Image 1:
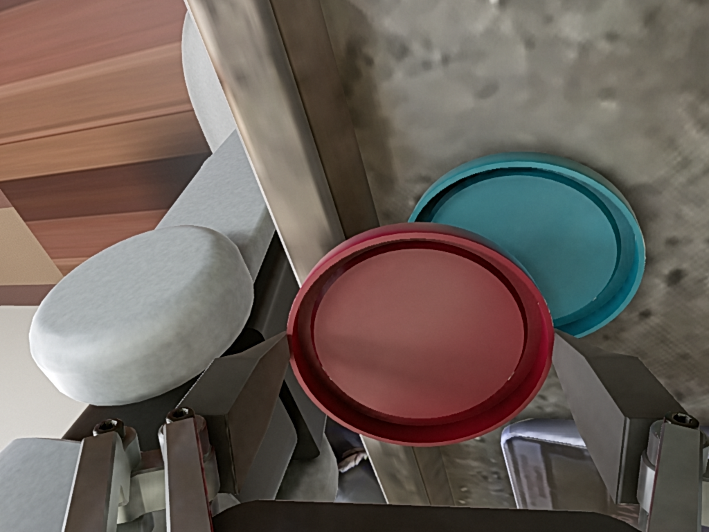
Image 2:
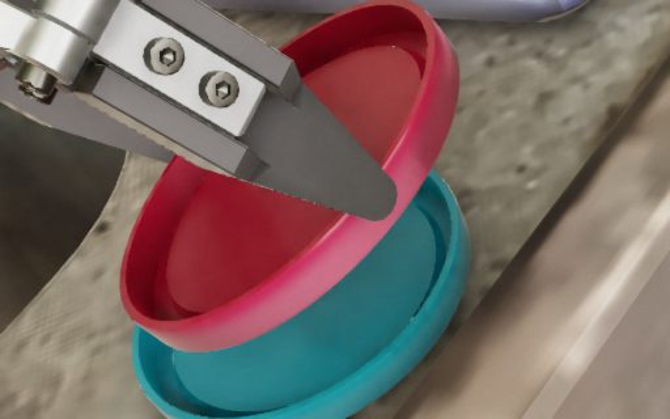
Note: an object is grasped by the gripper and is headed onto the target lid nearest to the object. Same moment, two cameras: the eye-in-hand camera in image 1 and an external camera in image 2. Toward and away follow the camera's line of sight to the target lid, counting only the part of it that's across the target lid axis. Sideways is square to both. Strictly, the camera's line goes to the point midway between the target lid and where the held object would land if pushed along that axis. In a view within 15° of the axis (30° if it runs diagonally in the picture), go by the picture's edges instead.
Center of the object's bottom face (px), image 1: (416, 335)
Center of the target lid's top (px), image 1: (514, 266)
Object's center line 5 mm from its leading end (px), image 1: (416, 344)
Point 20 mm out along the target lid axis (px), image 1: (511, 303)
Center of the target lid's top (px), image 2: (289, 277)
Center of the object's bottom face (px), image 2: (300, 185)
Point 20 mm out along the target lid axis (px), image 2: (247, 215)
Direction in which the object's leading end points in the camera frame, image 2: [0.65, 0.61, 0.44]
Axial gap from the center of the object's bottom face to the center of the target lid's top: 36 mm
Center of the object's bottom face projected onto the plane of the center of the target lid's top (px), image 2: (377, 306)
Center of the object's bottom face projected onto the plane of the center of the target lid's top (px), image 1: (435, 267)
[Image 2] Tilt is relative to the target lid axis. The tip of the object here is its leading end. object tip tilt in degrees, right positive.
12.7
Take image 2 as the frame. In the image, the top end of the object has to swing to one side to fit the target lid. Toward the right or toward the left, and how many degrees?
Toward the right, 12.7°
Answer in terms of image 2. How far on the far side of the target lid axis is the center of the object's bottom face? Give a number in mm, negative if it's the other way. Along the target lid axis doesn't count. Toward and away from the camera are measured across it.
-25
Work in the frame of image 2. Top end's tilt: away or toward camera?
away
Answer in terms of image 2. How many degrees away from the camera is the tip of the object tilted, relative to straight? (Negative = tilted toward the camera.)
-8.5°
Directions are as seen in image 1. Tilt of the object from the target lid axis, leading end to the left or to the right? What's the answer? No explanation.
Left
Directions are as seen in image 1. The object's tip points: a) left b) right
a
